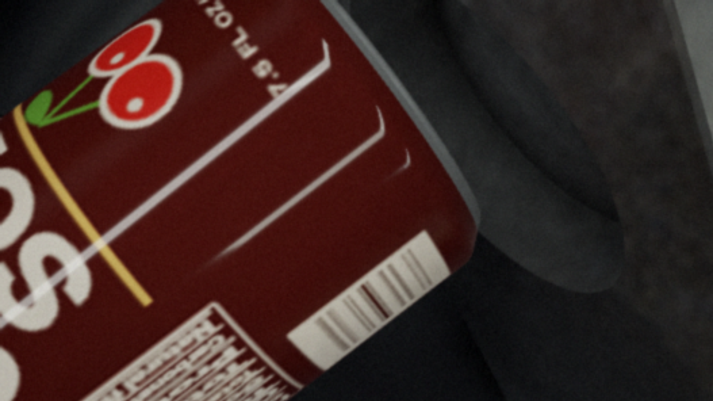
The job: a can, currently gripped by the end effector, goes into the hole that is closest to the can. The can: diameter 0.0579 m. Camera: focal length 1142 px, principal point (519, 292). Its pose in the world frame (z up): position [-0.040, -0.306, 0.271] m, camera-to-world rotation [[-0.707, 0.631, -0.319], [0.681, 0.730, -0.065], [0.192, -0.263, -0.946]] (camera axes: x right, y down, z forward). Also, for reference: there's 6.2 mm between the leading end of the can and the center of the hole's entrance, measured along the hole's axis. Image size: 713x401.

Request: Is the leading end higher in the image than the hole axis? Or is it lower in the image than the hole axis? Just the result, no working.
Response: Higher

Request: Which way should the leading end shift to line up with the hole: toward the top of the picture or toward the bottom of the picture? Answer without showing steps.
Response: Down

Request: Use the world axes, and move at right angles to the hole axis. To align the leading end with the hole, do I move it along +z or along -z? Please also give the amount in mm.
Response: -z, 0.6 mm

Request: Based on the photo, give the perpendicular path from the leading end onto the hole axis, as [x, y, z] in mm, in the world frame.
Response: [0.0, 15.8, -0.6]

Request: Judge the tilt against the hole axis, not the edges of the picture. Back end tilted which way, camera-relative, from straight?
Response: Away from the camera.

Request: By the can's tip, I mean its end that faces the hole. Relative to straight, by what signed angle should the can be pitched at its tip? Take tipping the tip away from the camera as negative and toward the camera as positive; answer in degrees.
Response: -13°

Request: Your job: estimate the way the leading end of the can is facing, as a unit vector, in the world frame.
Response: [-0.97, 0.08, 0.22]

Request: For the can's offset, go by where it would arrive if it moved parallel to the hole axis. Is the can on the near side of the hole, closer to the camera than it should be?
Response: No

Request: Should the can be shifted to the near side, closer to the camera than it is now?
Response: Yes

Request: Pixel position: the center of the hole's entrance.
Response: (480, 142)

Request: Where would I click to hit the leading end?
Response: (383, 90)

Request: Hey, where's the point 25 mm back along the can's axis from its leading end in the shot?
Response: (252, 187)

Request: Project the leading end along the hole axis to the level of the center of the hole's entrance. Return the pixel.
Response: (412, 67)

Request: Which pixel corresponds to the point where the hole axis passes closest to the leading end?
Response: (452, 165)
